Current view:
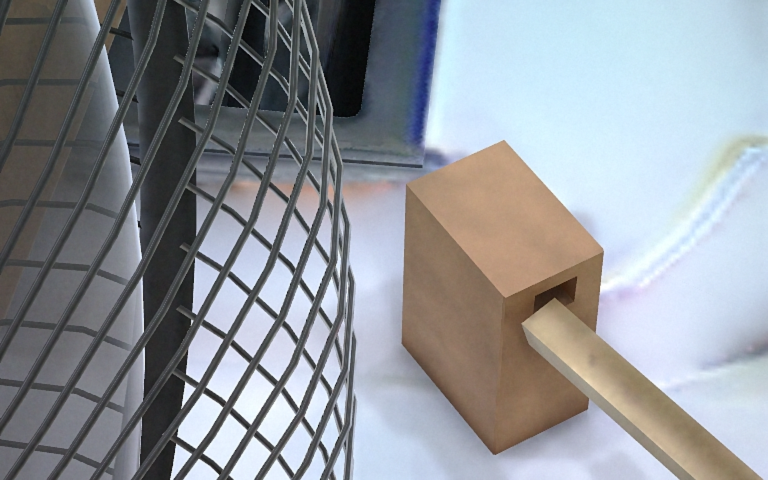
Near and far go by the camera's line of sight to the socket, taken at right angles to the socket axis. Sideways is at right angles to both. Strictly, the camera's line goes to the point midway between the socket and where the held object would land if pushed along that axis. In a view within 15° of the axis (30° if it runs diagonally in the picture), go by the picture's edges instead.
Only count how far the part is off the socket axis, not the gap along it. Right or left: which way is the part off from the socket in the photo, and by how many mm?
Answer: Left, 4.8 mm
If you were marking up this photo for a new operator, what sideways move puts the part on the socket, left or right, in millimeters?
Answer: Right, 4.8 mm
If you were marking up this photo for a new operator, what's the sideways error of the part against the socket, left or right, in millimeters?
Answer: Left, 4.8 mm
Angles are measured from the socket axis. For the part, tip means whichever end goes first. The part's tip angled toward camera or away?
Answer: away
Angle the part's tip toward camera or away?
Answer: toward
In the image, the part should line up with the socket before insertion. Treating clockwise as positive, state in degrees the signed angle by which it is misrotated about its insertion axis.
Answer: -15°
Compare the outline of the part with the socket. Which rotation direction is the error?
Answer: Counterclockwise
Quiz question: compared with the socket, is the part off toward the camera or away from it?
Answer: Toward it
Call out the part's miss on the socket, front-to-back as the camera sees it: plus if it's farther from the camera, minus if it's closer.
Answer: -2.5 mm
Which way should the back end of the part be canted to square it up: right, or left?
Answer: It should be canted left.
